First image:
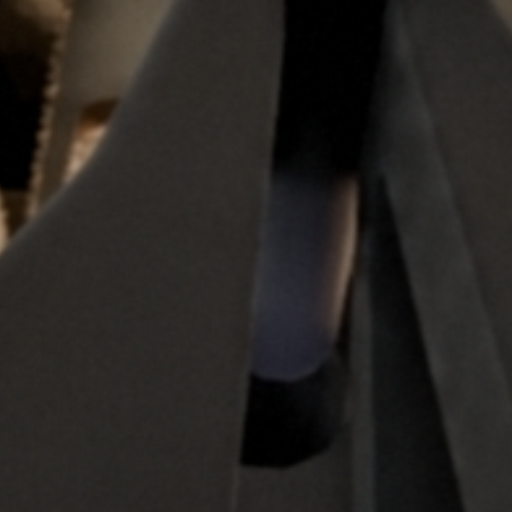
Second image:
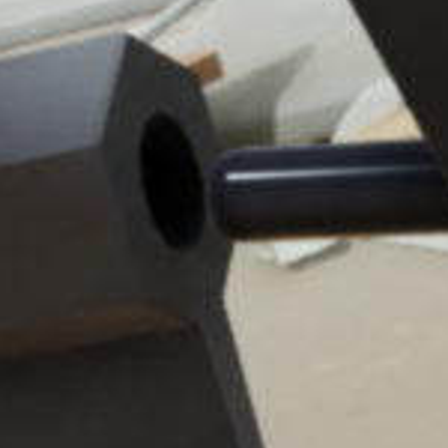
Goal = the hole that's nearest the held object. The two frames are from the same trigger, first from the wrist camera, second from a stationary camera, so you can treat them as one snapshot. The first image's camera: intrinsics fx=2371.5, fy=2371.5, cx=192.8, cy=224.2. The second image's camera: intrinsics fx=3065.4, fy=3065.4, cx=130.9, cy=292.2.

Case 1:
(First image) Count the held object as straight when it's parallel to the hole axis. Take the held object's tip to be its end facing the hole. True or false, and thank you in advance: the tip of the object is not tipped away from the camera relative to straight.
True
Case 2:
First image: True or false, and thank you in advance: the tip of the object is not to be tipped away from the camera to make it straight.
False
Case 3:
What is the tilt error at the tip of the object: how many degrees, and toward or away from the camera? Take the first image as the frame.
8° toward the camera
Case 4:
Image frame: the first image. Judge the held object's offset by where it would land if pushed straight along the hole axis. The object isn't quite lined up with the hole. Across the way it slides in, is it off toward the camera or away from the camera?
away
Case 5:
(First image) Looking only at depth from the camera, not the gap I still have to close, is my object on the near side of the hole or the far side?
It's on the far side.
